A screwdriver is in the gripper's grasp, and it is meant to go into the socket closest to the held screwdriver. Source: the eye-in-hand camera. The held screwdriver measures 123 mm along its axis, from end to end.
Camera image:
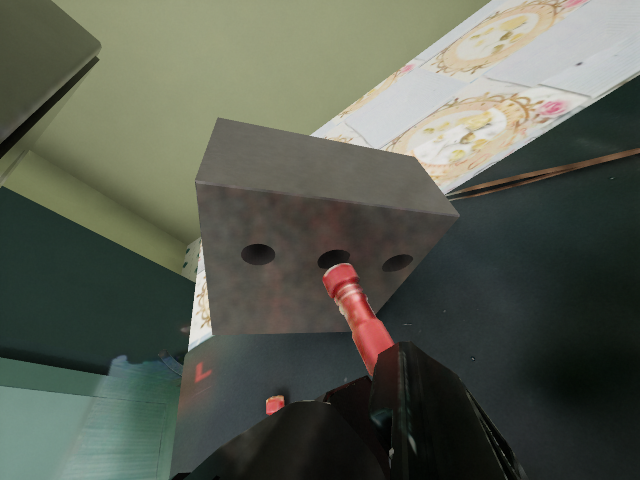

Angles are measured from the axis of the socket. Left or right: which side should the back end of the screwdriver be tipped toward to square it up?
Left
